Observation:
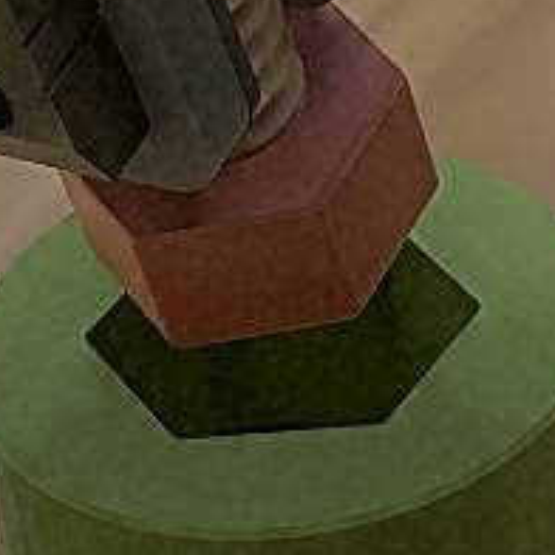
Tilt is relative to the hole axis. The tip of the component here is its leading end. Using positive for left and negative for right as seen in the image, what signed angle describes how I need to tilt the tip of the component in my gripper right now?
8°
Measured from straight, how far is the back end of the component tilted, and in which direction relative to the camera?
10°, toward the camera
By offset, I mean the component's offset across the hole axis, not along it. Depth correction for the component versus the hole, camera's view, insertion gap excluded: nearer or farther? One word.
nearer
